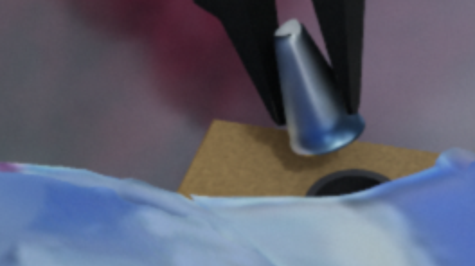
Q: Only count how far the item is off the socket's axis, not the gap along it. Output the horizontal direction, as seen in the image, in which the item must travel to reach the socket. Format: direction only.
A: right

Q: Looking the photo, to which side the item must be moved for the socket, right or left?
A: Right

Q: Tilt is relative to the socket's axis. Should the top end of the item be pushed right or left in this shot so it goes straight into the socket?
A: Right.

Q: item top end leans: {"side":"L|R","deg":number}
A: {"side":"L","deg":14}

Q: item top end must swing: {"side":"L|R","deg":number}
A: {"side":"R","deg":14}

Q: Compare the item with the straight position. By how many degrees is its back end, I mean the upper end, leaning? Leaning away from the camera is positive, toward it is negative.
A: +16°

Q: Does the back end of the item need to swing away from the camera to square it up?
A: No

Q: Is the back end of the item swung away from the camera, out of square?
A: Yes

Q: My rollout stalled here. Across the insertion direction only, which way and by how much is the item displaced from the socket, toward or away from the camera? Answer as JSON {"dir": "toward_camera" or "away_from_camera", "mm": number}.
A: {"dir": "away_from_camera", "mm": 12.3}

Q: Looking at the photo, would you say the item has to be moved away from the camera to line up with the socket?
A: No

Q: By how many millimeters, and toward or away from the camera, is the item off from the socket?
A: 12.3 mm away from the camera.
